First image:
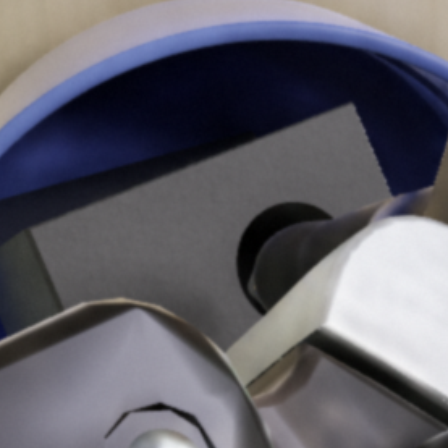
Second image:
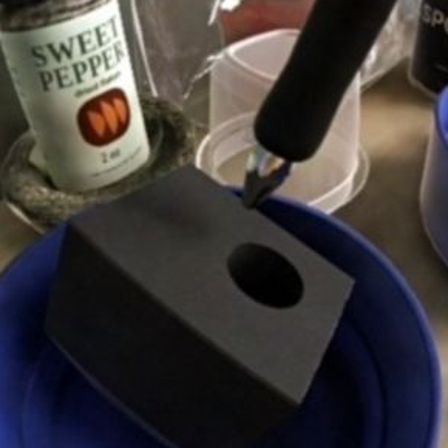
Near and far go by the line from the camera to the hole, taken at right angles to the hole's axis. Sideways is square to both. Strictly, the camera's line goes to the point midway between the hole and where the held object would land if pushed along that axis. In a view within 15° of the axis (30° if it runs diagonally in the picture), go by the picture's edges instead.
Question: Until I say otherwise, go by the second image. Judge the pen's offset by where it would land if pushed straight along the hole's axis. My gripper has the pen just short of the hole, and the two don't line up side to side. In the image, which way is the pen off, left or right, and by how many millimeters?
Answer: Left, 10 mm
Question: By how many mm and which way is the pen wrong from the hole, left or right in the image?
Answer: 10 mm left
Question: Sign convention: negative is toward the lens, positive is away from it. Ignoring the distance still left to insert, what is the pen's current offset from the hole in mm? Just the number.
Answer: 1
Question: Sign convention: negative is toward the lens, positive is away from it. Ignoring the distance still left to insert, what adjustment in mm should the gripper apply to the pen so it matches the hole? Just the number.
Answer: -1
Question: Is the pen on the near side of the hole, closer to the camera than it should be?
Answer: No
